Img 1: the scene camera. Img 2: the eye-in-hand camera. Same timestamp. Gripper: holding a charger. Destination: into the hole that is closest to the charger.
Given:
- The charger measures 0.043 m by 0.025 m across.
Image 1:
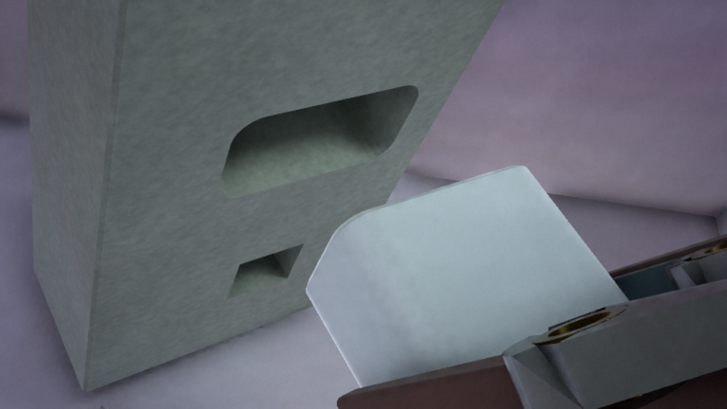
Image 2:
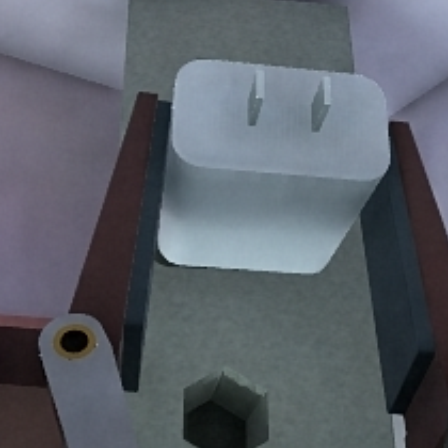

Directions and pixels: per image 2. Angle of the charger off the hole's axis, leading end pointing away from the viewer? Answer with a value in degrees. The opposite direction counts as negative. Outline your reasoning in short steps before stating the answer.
If it were straight, the charger would be seen about 28° from end-on
It's seen about 26° from end-on
Its back end leans 28 - 26 = 2° toward the viewer, so its leading end points away from the viewer
So: 2

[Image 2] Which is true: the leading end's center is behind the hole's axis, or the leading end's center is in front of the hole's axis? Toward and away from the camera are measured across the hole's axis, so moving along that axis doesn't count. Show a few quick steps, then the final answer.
Image 2: leading end at (244, 225), hole at (224, 228)
Image 1: leading end at (417, 225), hole at (321, 142)
Let g be the gap along the axis, d the offset away from image 2's camera, and s the offset to the right in image 2
s ≈ 4.9 mm
In image 2 it looks 2.4 mm out along the axis: 0.46 g + 0.89 d - 0.02 s = 2.4
In image 1 it looks 21.3 mm out along the axis: 0.88 g + 0.3 d - 0.36 s = 21.3
Solving: g = 30.7 mm, d = -13.0 mm
So: In front

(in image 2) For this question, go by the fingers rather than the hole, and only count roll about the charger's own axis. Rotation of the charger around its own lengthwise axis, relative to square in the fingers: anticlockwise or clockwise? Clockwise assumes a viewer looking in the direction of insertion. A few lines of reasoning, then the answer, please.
Across its leading end, its midline runs from (159, 218) to (327, 231)
Square in the fingers, that would run from (159, 215) to (327, 234)
So it's rolled about 2° anticlockwise
So: Anticlockwise

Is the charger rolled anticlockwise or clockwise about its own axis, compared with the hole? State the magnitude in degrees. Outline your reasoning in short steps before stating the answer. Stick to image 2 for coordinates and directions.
Across its leading end, its midline runs from (159, 218) to (327, 231)
Matched to the hole, that would run from (159, 220) to (327, 229)
So it's rolled about 2° clockwise
So: 2 degrees clockwise

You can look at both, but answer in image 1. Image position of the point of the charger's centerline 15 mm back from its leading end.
(463, 294)

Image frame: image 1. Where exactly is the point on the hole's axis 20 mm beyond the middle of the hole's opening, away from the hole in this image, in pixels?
(368, 219)

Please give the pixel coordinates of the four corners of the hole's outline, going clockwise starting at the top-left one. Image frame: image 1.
(236, 123), (427, 80), (385, 156), (213, 204)

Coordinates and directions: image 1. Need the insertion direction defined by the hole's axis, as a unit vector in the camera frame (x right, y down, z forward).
[-0.49, -0.79, 0.38]

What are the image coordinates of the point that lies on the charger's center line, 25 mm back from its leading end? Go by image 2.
(261, 178)

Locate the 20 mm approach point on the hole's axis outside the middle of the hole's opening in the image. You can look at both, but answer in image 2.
(234, 196)

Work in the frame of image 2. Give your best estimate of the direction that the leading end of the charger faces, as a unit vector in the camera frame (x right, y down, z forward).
[-0.14, 0.46, 0.88]

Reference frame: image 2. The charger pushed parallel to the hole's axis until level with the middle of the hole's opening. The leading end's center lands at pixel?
(228, 271)

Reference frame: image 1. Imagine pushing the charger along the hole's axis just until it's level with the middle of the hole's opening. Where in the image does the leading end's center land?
(336, 99)

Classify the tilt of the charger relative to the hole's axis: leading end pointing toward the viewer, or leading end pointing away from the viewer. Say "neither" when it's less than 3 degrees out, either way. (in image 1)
neither
